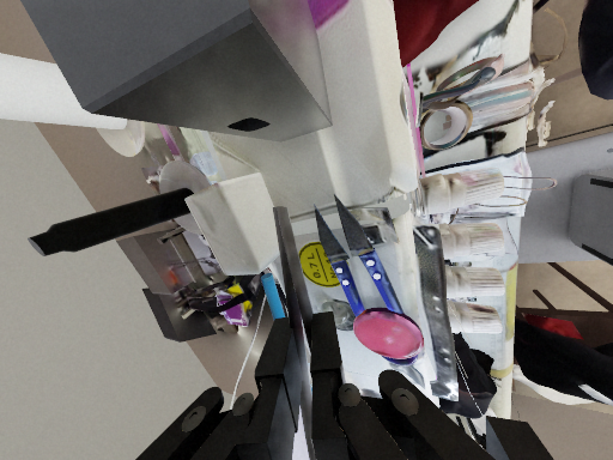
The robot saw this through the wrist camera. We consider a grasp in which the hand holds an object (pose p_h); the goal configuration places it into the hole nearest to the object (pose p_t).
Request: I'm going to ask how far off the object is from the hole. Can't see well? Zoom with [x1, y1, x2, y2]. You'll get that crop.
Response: [170, 60, 400, 290]
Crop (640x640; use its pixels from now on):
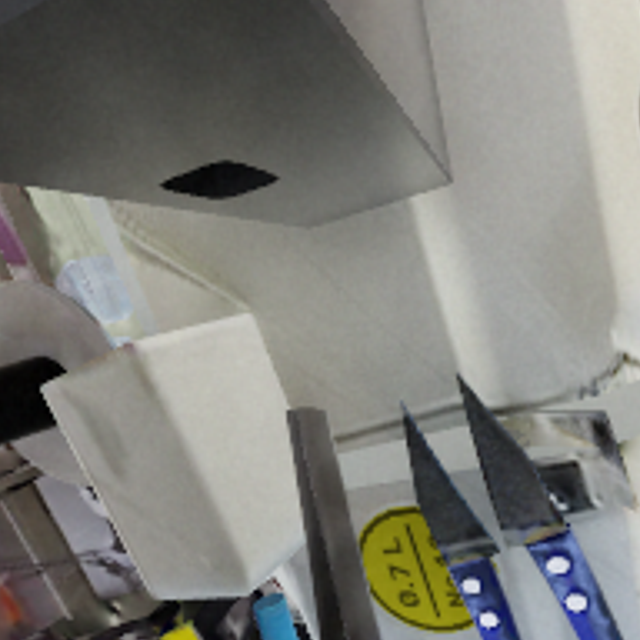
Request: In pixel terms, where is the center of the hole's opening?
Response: (223, 182)
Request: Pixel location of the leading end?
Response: (307, 410)
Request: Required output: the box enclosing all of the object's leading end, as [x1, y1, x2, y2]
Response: [285, 407, 327, 413]
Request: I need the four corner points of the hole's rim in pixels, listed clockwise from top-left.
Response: (148, 186), (226, 157), (286, 178), (221, 201)
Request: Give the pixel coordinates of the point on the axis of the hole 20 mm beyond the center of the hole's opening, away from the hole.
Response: (284, 379)
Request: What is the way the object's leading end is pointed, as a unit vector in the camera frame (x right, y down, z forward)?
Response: [-0.19, -0.98, -0.02]
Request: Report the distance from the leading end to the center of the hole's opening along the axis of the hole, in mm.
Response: 24.5
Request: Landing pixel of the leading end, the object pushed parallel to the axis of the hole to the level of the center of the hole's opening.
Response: (240, 184)
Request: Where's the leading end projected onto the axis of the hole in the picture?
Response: (295, 417)
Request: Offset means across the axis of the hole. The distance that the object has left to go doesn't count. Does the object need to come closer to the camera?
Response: Yes.
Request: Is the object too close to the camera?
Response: No.
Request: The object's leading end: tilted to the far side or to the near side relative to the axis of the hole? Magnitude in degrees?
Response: 18 degrees to the far side
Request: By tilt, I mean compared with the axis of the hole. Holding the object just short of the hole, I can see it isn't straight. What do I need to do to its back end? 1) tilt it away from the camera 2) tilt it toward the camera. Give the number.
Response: 1
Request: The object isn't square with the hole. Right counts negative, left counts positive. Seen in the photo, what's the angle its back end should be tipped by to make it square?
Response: -6°
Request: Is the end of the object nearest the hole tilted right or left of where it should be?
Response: right
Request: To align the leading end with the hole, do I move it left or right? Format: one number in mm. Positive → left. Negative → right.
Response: 1.5
